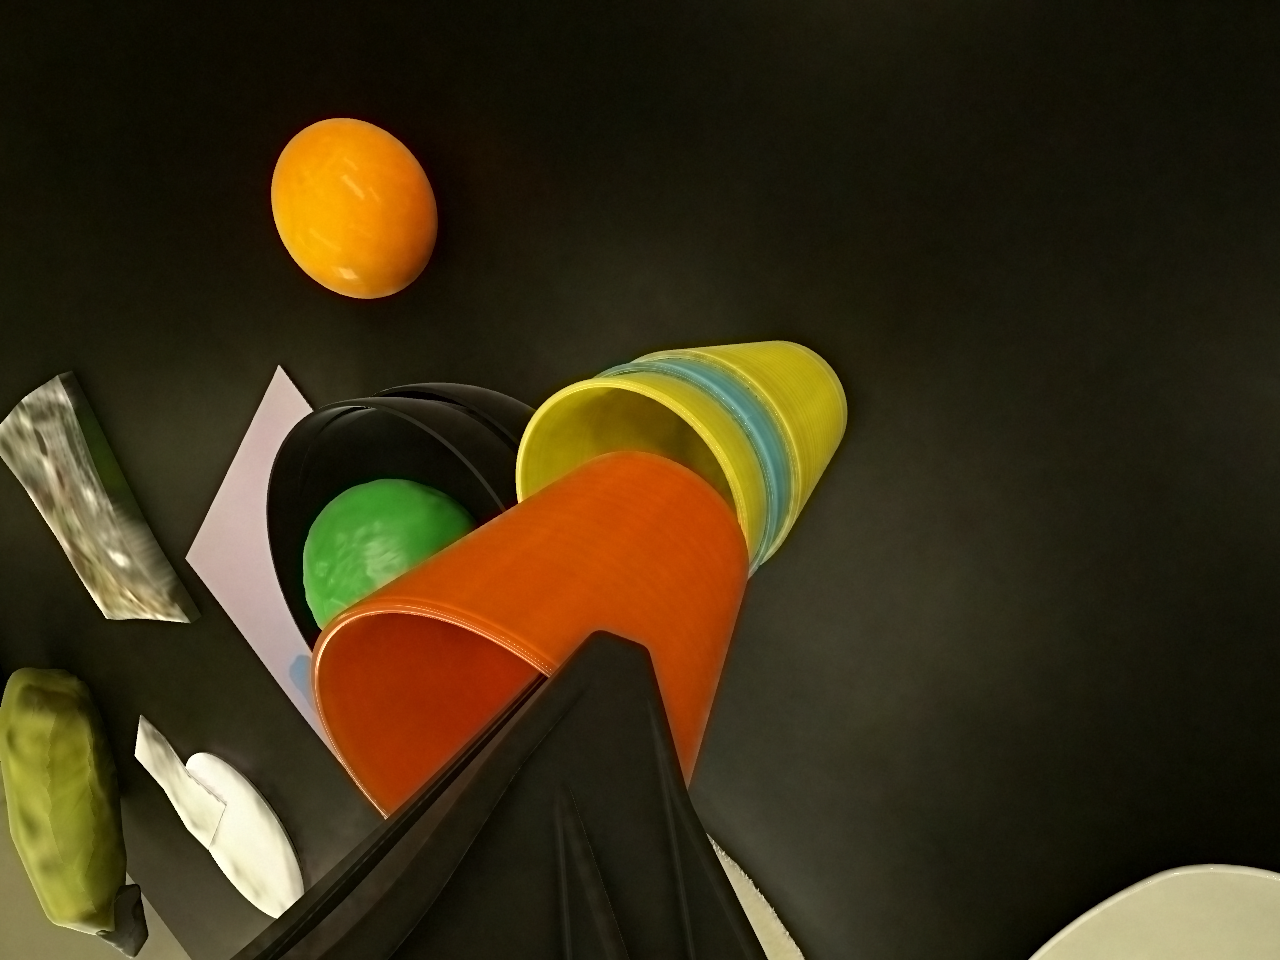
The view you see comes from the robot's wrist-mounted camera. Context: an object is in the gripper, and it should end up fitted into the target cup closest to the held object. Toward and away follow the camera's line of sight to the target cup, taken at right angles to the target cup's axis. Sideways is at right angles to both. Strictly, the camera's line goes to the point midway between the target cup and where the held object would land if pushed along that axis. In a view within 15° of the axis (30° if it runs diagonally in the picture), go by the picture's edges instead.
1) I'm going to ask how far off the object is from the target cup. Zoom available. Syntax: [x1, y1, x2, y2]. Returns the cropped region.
[460, 270, 1040, 850]
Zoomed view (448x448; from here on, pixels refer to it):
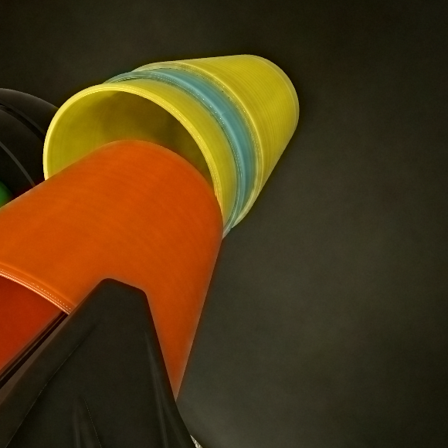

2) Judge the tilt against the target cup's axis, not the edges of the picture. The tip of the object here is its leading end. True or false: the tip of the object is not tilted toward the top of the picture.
False

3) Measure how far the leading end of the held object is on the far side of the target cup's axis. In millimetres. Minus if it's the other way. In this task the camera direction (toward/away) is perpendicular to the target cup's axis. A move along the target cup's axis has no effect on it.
-12.7

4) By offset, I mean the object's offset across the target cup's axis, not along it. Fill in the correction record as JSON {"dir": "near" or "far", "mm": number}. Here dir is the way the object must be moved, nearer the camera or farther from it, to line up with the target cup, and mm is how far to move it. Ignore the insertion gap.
{"dir": "far", "mm": 12.7}
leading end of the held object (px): x=148, y=208
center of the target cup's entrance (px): x=125, y=186
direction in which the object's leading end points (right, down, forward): [0.42, -0.47, 0.78]
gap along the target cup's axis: 11.5 mm
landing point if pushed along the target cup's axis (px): x=164, y=196
